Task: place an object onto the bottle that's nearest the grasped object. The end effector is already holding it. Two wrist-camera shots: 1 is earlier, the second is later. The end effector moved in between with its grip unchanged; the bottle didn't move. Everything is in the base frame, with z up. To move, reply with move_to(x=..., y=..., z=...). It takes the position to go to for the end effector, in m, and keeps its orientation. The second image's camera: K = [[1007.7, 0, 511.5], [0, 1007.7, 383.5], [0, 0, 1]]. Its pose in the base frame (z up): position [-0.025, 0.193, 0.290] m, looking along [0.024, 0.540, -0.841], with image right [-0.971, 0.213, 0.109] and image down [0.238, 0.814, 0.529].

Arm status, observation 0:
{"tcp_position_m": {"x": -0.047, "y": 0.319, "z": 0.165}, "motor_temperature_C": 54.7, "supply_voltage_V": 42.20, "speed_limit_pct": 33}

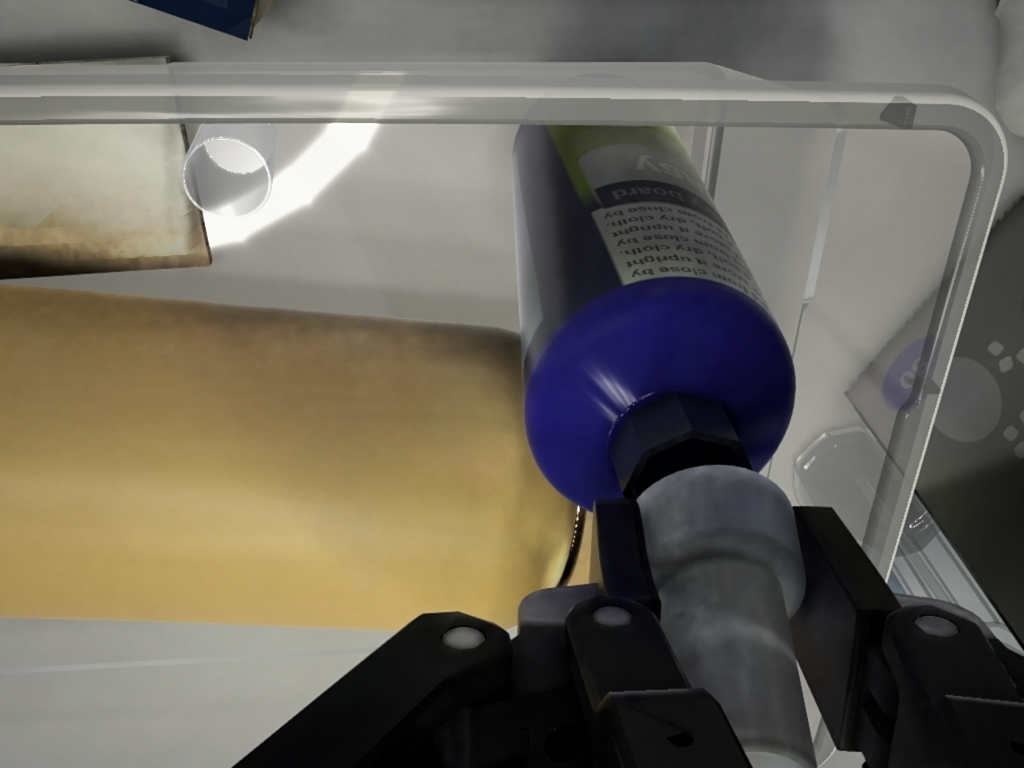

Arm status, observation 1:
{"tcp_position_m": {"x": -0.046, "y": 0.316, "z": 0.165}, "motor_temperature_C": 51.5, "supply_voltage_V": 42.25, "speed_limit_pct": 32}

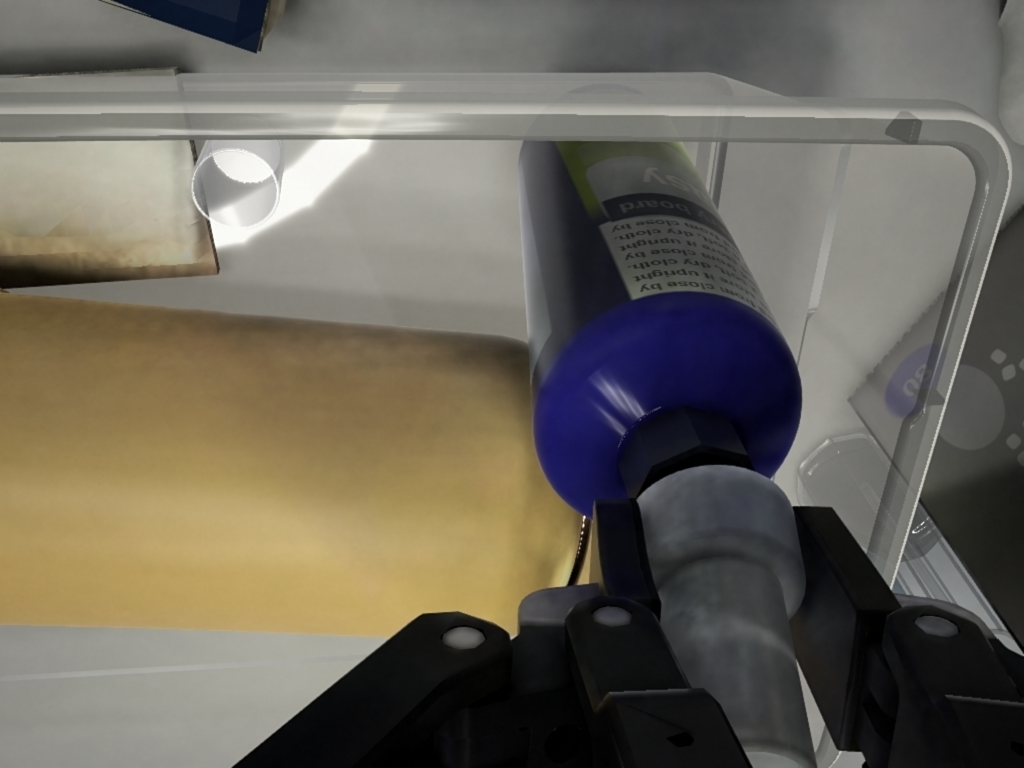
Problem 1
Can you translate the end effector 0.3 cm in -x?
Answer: move_to(x=-0.049, y=0.316, z=0.165)
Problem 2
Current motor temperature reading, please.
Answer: 51.5 C
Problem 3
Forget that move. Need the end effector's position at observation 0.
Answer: {"x": -0.047, "y": 0.319, "z": 0.165}
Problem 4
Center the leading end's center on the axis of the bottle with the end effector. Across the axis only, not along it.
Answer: move_to(x=-0.046, y=0.314, z=0.165)
